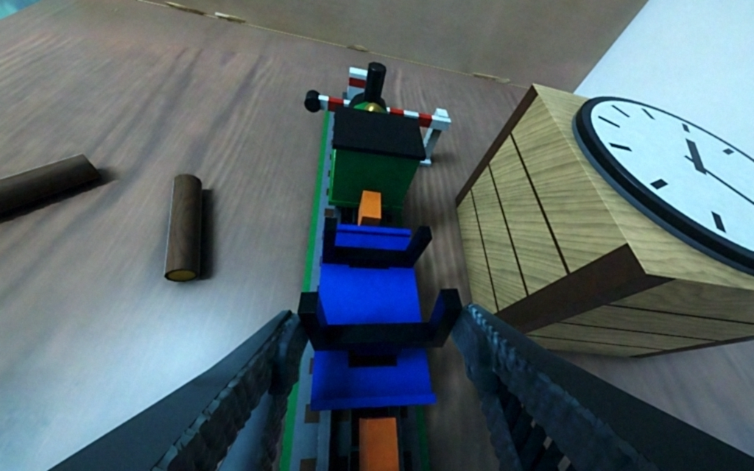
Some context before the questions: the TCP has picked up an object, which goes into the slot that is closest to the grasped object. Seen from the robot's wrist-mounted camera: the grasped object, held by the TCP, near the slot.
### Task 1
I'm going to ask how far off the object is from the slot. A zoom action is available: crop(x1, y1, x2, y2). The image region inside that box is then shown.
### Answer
crop(320, 280, 460, 420)
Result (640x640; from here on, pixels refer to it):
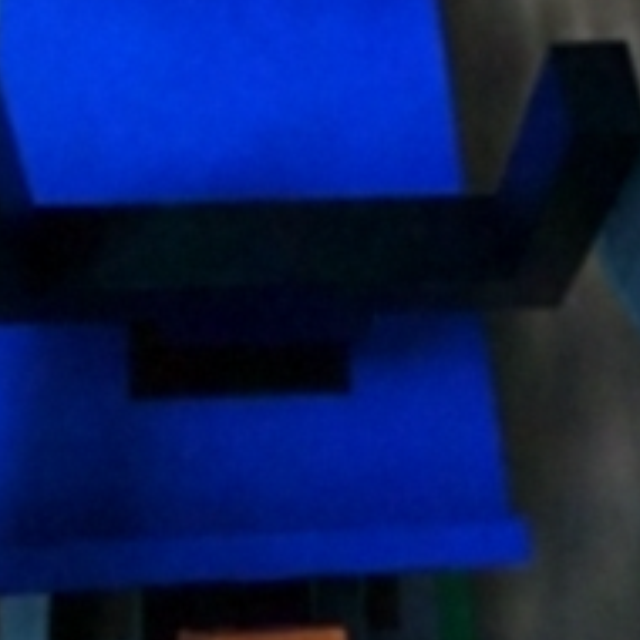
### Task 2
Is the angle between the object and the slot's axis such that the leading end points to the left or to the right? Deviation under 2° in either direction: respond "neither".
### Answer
right
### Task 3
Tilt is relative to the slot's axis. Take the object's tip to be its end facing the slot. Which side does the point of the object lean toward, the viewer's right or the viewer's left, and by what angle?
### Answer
The viewer's right, 11°
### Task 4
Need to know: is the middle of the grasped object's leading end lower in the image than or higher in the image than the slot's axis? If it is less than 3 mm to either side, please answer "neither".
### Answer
neither
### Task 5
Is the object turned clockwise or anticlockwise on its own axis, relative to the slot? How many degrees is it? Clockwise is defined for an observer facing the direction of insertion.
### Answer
2° clockwise
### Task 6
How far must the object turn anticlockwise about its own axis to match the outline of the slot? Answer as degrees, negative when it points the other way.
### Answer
2
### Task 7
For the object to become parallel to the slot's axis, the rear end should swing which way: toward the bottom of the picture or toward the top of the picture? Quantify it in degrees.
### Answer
9° down
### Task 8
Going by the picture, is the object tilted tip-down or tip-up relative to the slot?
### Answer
tip-down
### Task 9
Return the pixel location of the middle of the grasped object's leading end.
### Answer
(265, 310)
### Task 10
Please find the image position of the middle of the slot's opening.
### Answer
(239, 336)
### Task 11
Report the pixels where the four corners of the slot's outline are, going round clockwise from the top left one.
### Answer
(138, 289), (333, 286), (341, 383), (138, 389)
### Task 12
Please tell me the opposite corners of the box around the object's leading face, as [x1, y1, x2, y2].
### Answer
[167, 270, 366, 352]
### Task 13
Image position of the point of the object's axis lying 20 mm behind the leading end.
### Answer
(269, 225)
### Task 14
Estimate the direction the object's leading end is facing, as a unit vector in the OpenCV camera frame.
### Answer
[-0.01, 0.69, 0.73]
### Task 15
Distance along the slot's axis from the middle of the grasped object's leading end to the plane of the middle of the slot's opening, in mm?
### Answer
Can't tell exactly when looking along the axis: probably 2 to 17 mm. A side view would help.
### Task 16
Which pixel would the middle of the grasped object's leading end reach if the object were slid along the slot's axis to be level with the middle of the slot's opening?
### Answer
(242, 331)
